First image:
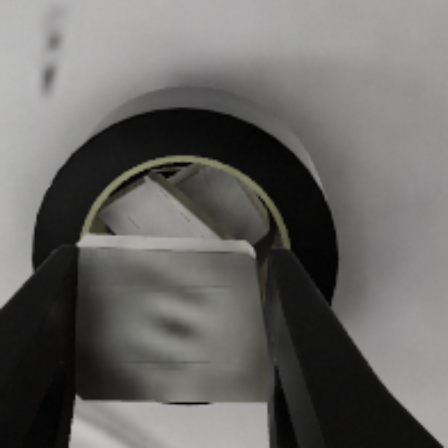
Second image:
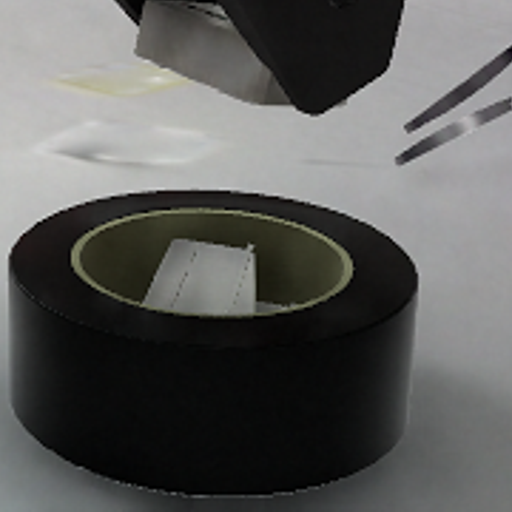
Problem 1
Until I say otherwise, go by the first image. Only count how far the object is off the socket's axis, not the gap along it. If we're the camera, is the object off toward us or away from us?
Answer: toward us

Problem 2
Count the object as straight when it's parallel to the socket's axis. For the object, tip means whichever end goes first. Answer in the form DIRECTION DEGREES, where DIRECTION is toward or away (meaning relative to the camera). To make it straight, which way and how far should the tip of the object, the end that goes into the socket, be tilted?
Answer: toward 12
